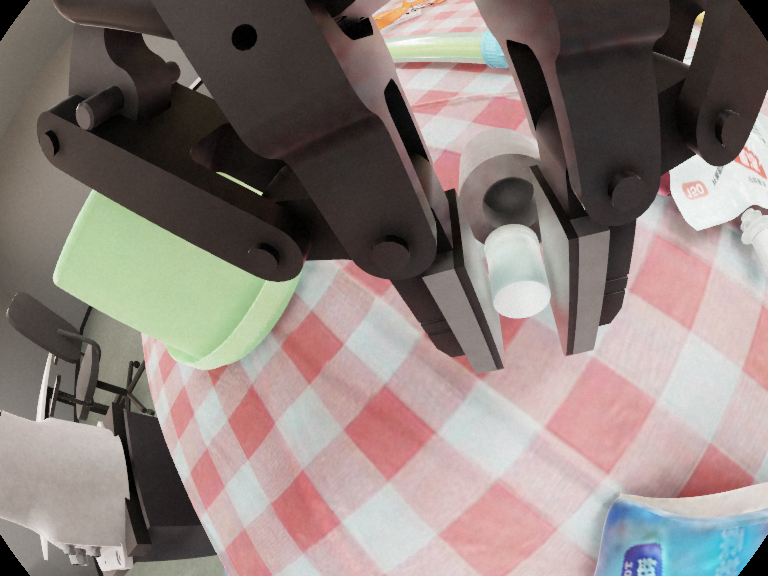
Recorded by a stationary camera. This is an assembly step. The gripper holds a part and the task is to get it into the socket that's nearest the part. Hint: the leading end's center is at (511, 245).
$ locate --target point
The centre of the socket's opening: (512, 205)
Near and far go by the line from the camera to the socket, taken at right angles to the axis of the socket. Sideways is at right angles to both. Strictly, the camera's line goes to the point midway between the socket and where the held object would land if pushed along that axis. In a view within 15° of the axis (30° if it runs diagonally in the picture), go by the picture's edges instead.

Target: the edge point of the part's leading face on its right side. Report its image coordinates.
(538, 240)
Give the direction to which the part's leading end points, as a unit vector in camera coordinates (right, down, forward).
[0.14, -0.75, 0.65]
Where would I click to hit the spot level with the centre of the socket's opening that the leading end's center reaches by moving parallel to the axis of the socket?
(509, 238)
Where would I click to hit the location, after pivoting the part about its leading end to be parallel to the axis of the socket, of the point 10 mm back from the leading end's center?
(515, 268)
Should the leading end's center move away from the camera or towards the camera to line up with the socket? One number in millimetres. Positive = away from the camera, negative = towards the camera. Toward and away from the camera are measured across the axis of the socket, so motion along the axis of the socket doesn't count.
-9.4
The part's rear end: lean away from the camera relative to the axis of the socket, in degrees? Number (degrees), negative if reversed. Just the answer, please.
9
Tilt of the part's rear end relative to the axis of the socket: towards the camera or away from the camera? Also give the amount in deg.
9° away
